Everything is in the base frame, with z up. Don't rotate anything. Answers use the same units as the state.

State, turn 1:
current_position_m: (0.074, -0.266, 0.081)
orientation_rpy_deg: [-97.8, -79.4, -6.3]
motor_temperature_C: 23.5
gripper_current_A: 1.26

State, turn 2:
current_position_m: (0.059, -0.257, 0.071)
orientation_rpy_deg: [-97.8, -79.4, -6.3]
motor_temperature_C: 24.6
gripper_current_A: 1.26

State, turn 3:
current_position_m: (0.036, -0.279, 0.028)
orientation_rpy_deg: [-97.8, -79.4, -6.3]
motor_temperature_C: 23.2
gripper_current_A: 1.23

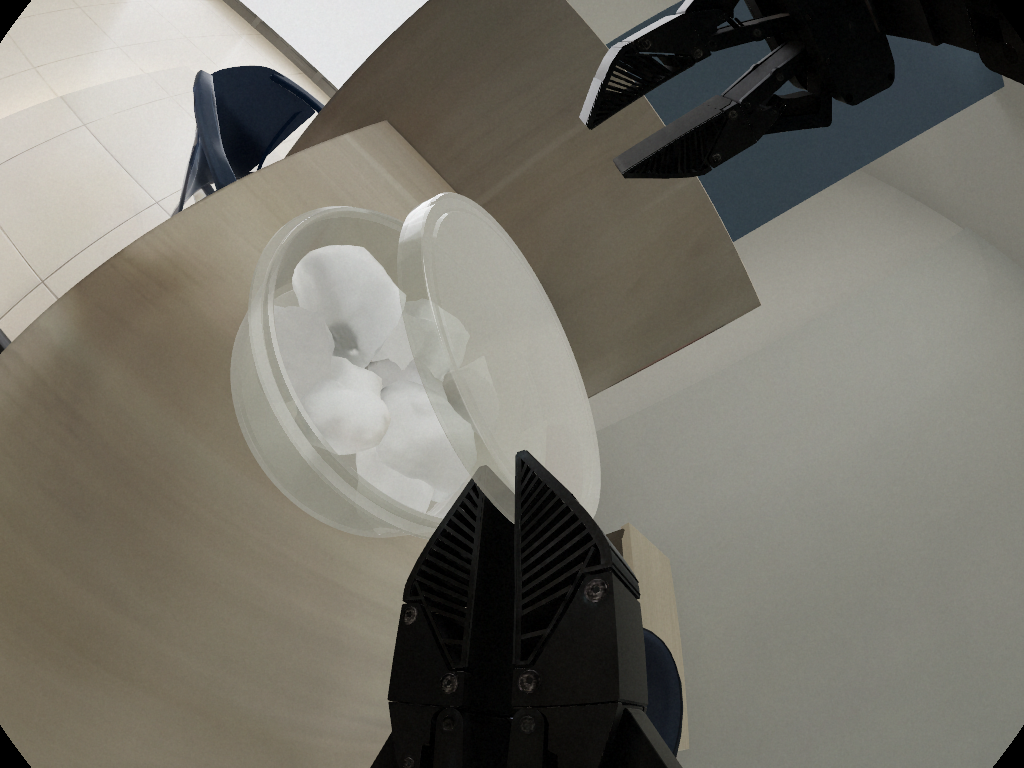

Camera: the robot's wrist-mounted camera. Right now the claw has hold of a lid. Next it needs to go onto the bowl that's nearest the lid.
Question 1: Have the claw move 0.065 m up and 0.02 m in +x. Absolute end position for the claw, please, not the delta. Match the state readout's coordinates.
(0.056, -0.279, 0.093)
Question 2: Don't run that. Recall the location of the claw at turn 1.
(0.074, -0.266, 0.081)
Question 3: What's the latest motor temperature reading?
23.2 C
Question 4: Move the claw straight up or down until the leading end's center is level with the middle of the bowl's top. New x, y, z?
(0.036, -0.279, 0.013)
